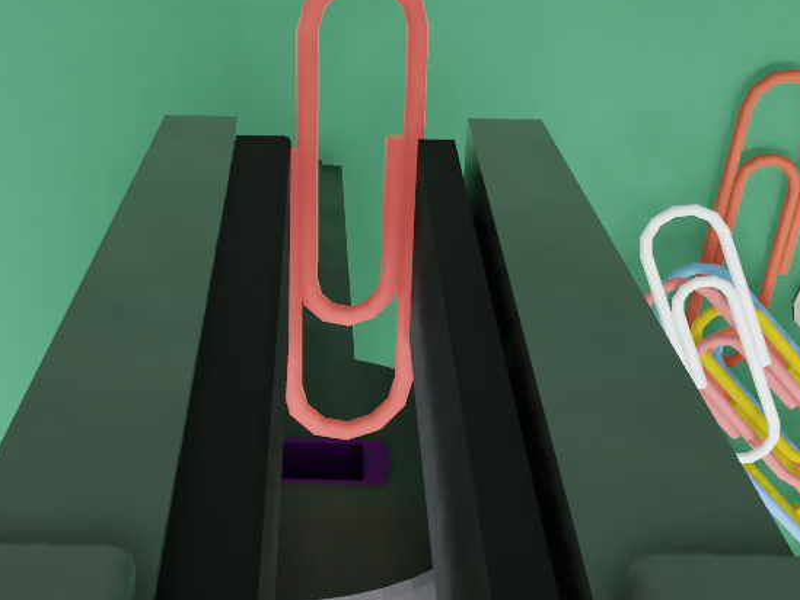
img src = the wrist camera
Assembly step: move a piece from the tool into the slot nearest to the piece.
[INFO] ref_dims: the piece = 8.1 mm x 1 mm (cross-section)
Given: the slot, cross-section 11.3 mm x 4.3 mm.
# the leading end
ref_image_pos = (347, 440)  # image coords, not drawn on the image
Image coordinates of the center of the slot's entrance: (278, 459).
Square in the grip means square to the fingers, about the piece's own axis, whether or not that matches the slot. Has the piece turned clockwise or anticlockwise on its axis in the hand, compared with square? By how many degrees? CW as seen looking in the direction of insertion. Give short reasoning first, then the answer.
Across its leading end, its midline runs from (298, 444) to (395, 435)
Square in the fingers, that would run from (297, 439) to (397, 440)
So it's rolled about 14° anticlockwise
Final answer: 14 degrees anticlockwise

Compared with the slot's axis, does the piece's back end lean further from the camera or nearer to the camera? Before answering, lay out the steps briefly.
If it were straight, the piece would be seen about 59° from end-on
It's seen about 65° from end-on
Its back end leans 65 - 59 = 6° further from the camera, so its leading end points nearer to the camera
Final answer: Further

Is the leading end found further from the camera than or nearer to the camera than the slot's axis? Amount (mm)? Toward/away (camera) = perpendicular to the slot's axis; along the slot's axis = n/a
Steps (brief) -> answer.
Leading end at (347, 440), slot at (278, 459)
Gap along the axis ≈ 3.4 mm
Pushed straight in, it lands at (347, 488)
Its miss has a component of 28.9 px nearer to the camera
Scale that way ≈ 8.87 px/mm
Offset = 28.9 / 8.87 = 3.3 mm
Final answer: 3.3 mm nearer

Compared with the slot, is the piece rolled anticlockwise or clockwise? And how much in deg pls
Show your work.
Across its leading end, its midline runs from (298, 444) to (395, 435)
Matched to the slot, that would run from (297, 438) to (397, 441)
So it's rolled about 15° anticlockwise
Final answer: 15 degrees anticlockwise

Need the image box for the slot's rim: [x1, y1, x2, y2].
[183, 440, 370, 480]

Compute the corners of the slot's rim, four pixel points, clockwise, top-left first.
(191, 440), (370, 443), (369, 480), (183, 476)

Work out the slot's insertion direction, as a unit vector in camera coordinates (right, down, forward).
[0.01, 0.91, 0.41]

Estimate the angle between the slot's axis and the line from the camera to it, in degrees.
58

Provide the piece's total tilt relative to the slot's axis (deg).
6
